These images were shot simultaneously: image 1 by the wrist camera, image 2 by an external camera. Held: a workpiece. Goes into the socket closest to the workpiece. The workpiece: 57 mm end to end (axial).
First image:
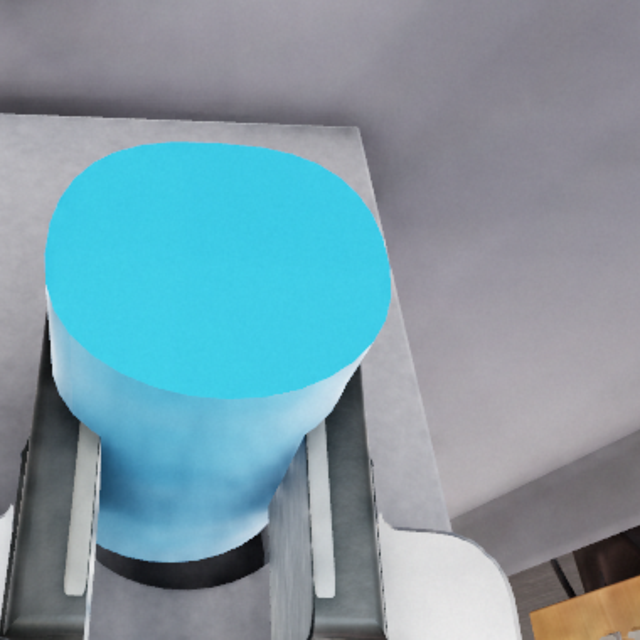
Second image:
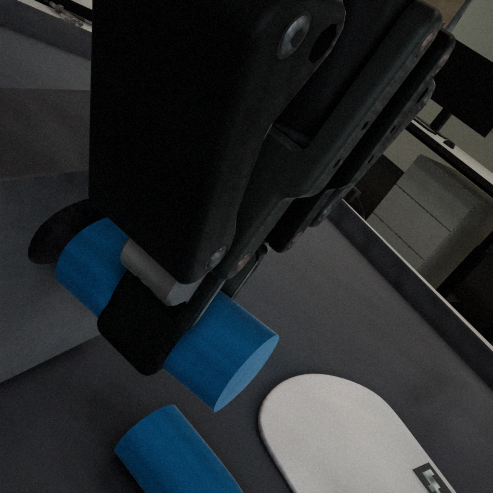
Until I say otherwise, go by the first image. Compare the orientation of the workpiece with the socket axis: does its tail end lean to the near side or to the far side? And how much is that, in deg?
near side, 5.7°

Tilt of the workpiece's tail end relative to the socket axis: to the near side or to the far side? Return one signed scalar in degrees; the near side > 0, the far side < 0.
5.7

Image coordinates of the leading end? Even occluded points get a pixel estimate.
(172, 467)

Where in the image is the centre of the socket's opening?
(185, 498)

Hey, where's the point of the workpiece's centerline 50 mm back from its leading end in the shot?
(227, 302)

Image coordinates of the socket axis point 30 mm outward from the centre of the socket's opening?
(216, 403)

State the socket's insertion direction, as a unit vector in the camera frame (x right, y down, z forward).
[-0.17, 0.58, 0.79]

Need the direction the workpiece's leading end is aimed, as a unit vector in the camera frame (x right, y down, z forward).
[-0.17, 0.50, 0.85]

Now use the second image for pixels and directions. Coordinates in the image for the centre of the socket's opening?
(74, 231)

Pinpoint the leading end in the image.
(97, 249)

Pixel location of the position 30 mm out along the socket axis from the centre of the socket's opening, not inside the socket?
(143, 299)

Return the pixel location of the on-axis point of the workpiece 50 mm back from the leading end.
(225, 356)

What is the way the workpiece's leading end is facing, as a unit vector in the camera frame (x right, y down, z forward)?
[-0.77, -0.57, 0.30]

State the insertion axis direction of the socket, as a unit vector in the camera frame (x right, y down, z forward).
[-0.72, -0.65, 0.26]

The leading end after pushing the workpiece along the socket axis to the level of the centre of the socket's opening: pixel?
(80, 232)

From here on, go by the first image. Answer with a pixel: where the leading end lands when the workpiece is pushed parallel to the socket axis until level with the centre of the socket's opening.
(166, 490)

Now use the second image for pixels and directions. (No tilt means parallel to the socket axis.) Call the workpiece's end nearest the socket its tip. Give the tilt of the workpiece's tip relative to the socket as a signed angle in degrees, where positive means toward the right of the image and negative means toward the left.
-4.7°

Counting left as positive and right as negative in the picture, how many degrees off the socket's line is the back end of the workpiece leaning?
-4.7°
